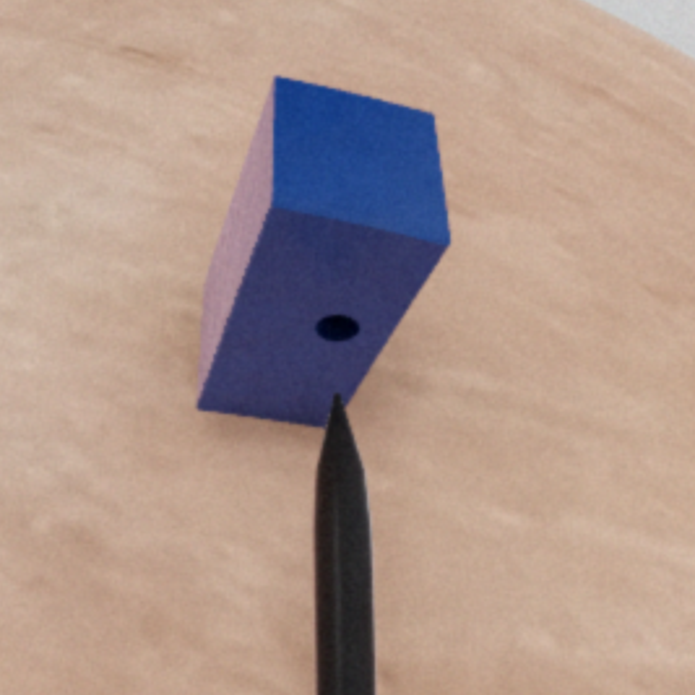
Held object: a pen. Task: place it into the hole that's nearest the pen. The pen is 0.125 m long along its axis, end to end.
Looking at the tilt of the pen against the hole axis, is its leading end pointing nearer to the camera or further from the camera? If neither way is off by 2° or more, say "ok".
Nearer
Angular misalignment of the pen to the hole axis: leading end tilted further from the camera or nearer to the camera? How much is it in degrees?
7° nearer
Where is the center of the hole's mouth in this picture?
(337, 328)
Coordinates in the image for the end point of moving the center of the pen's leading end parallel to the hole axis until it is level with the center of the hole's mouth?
(335, 321)
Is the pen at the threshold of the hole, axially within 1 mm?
No
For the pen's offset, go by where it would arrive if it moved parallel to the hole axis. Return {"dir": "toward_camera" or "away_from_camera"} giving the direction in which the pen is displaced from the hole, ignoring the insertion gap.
{"dir": "toward_camera"}
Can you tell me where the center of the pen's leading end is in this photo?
(337, 394)
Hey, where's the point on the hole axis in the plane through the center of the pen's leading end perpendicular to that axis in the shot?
(339, 400)
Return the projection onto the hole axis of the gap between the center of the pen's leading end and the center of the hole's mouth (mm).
15.2
